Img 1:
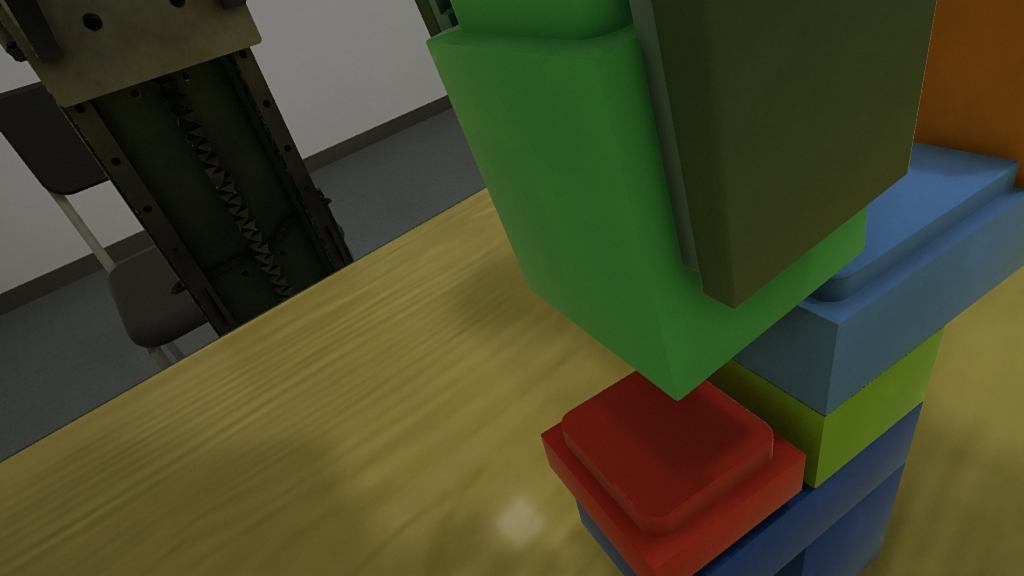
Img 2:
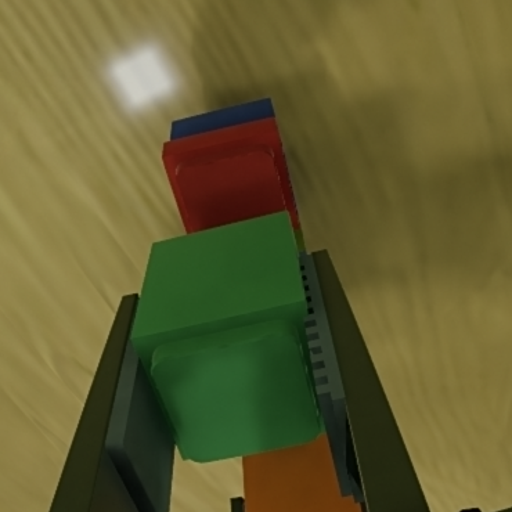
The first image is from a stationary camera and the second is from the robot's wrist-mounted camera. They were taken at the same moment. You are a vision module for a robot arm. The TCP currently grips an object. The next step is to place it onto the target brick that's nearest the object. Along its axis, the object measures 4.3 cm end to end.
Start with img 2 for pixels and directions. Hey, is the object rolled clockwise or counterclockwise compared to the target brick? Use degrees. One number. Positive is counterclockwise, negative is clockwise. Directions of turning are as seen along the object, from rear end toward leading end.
1

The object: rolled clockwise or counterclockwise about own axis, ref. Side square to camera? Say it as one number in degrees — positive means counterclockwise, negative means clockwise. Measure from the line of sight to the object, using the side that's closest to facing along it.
14

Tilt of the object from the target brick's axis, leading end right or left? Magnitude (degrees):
1° right

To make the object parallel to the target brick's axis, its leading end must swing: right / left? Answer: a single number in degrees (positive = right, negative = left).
-1

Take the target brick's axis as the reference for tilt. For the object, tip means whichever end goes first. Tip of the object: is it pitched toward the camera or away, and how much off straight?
Away, 7°

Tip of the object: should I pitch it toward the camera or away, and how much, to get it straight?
Toward, 7°

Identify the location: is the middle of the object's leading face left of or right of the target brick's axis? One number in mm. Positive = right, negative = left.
0

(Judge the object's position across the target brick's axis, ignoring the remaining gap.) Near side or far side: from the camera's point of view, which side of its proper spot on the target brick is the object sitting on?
Far side

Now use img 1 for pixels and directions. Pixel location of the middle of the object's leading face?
(678, 271)

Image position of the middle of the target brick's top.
(660, 425)

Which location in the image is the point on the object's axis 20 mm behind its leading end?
(653, 144)

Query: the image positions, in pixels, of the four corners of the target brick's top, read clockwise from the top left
(552, 418), (666, 349), (785, 433), (652, 530)

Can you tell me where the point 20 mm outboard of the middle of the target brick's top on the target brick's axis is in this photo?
(651, 337)

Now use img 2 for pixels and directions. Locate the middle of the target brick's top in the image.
(233, 203)

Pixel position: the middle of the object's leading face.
(236, 285)

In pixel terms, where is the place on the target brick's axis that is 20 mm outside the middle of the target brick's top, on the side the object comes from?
(236, 244)

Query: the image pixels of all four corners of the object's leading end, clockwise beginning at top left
(151, 242), (287, 209), (316, 325), (191, 352)

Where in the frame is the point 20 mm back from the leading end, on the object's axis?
(237, 333)

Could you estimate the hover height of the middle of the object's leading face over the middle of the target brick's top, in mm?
30

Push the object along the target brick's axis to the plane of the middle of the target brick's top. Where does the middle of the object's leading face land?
(232, 218)

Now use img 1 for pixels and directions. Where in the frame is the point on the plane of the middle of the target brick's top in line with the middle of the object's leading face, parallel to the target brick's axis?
(686, 416)

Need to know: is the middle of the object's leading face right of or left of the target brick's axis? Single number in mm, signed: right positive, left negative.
4

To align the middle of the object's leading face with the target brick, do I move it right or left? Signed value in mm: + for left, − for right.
4
